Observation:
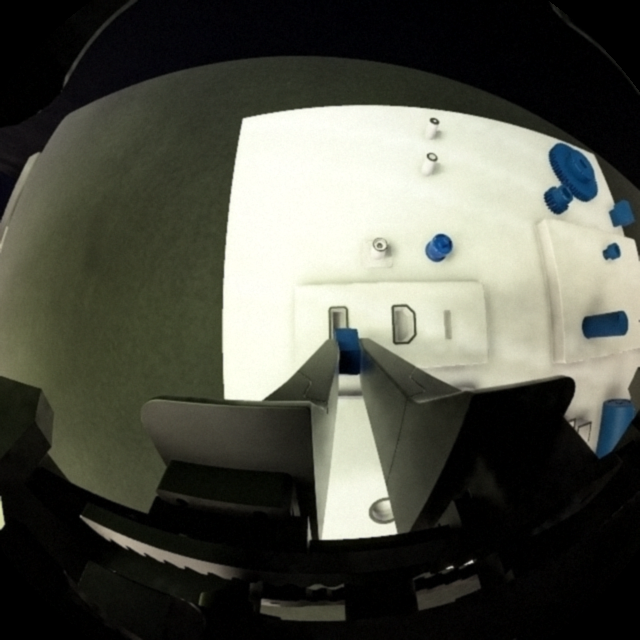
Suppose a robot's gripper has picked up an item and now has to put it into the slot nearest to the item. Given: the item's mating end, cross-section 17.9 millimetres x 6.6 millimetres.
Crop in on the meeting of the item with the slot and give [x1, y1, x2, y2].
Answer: [300, 260, 430, 390]
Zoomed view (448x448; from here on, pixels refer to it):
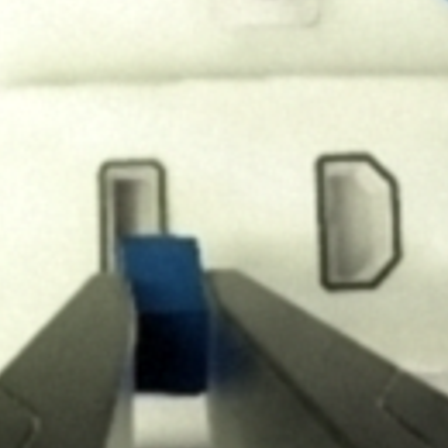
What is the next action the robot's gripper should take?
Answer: Tilt the item's back end 4 degrees left and 13 degrees up in the image, pivoting on its leading end. Shift the item 3 mm left and 11 mm up in the image. Then guide it straight in.
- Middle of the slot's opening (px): [133, 230]
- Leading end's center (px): [152, 298]
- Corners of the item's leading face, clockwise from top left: [128, 235], [176, 234], [175, 360], [128, 361]
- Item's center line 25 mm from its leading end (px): [168, 351]
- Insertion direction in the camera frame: [0.09, 0.09, 0.99]
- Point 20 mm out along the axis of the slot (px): [129, 220]
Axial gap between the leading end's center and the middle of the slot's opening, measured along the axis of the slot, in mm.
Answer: Can't tell exactly when looking along the axis: roughly 12 to 28 mm. A look from the side would help.
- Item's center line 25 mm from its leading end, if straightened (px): [151, 300]
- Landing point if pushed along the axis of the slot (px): [152, 298]
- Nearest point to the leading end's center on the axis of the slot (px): [129, 219]
